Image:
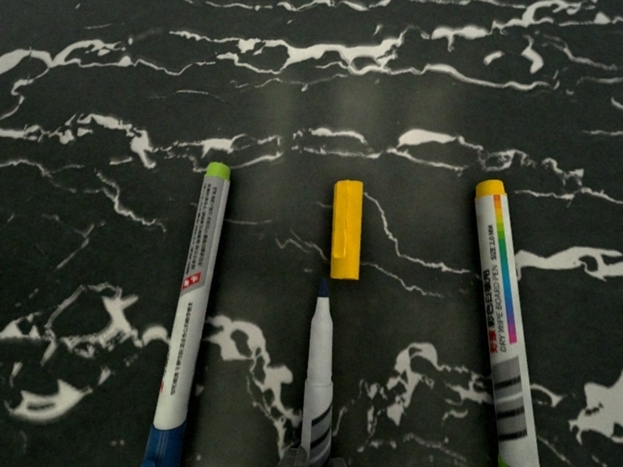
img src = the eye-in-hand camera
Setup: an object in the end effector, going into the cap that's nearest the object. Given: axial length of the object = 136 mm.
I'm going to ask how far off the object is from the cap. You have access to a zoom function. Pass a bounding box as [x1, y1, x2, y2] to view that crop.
[270, 240, 380, 350]
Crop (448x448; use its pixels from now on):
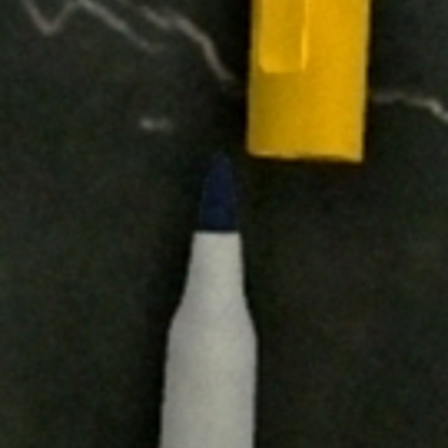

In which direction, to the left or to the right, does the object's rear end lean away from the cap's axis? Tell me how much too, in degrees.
right, 1 degree

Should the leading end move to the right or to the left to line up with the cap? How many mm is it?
right, 7.9 mm

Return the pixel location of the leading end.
[221, 154]

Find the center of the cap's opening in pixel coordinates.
[303, 156]

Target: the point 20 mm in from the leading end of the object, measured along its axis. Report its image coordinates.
[210, 372]

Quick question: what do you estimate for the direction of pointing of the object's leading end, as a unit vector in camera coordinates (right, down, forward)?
[0.06, -0.97, 0.22]

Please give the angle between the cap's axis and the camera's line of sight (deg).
87 degrees

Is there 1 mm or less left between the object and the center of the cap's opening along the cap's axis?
yes

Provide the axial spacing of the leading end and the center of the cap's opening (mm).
0.4 mm

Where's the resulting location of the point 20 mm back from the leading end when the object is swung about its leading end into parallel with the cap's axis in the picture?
[207, 372]

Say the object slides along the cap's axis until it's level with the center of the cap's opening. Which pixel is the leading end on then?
[221, 149]
